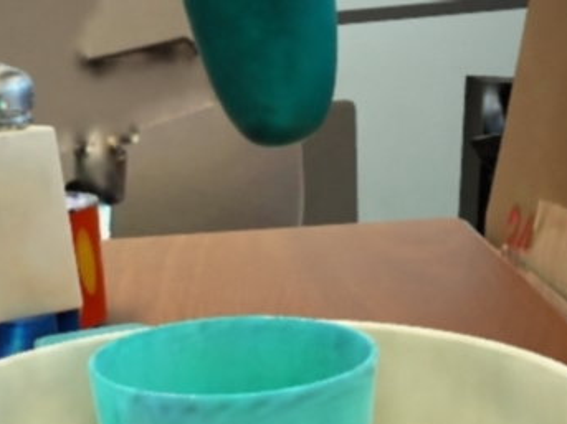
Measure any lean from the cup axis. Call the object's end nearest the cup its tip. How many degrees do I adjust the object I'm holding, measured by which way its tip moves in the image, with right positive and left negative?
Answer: -8.9°
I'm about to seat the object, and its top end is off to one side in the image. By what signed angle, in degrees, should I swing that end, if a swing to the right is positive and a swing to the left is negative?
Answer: 8.9°
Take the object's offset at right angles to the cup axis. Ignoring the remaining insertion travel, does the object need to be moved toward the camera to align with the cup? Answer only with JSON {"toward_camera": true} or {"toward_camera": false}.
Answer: {"toward_camera": true}
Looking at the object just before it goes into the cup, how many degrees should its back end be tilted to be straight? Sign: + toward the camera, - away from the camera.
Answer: -3.6°
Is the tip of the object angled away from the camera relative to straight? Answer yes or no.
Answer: yes
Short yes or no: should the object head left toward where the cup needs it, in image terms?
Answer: Yes
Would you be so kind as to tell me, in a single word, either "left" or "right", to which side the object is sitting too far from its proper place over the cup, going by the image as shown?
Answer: right
